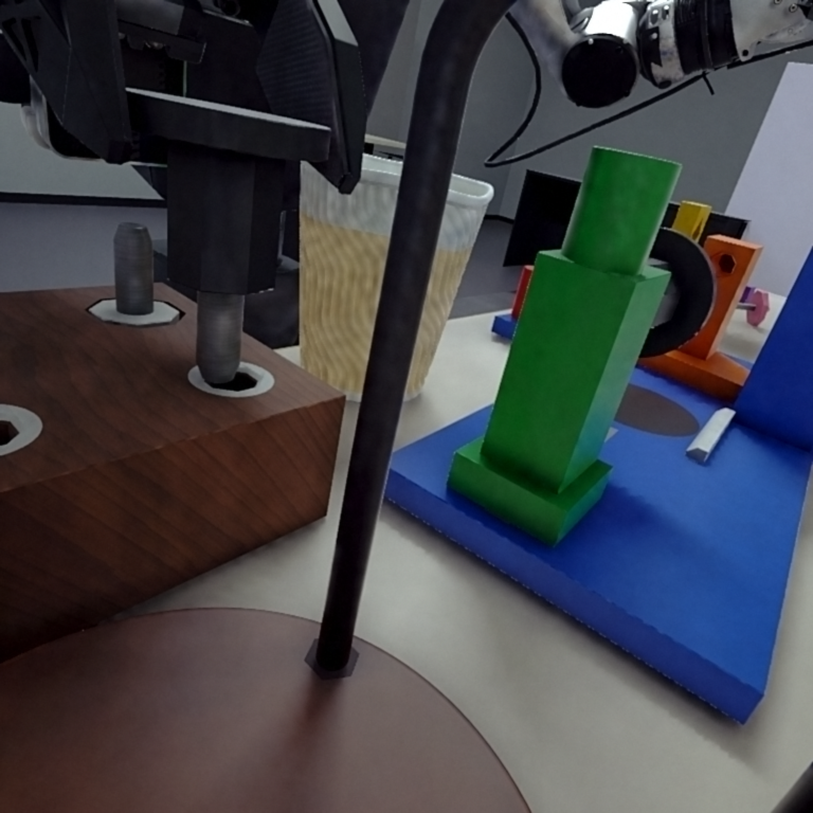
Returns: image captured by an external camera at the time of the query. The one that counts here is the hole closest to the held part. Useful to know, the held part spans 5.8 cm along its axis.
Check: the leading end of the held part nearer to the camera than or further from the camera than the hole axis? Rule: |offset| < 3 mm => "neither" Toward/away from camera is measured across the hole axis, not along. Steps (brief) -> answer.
Leading end at [217, 377], hole at [231, 377]
Gap along the axis ≈ 0.5 mm
Pushed straight in, it lands at [217, 378]
Its miss has a component of 2.2 px nearer to the camera
Scale that way ≈ 1.79 px/mm
Offset = 2.2 / 1.79 = 1.2 mm
Answer: neither
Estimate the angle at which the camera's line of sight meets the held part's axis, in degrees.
65°
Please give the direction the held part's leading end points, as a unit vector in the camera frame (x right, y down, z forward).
[-0.18, 0.88, 0.43]
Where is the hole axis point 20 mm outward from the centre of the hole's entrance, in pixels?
[236, 298]
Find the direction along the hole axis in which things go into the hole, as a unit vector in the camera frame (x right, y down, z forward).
[-0.19, 0.88, 0.44]
